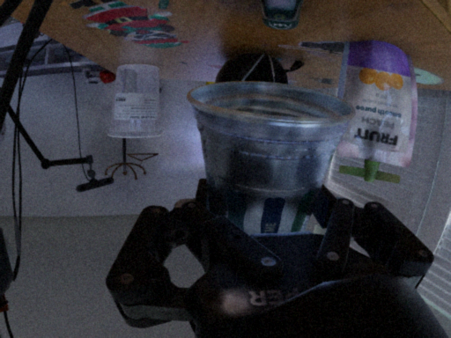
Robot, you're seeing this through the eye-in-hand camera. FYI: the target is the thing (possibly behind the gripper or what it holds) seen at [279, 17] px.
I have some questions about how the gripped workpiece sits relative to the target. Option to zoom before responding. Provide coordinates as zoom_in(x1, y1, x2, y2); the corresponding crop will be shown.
zoom_in(160, 0, 390, 230)
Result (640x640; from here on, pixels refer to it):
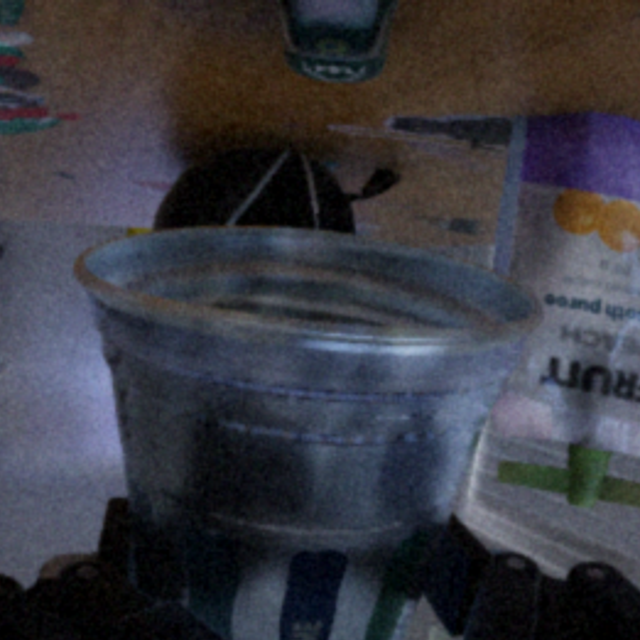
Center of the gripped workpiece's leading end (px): (311, 258)
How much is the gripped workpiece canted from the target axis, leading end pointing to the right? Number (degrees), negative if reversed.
0
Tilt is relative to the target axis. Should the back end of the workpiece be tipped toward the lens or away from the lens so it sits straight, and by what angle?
Toward the lens, 16°
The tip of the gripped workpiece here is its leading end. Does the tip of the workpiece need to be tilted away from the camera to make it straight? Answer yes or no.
yes
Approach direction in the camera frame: [0.07, -0.96, -0.26]
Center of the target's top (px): (332, 49)
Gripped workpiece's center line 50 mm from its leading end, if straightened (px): (287, 492)
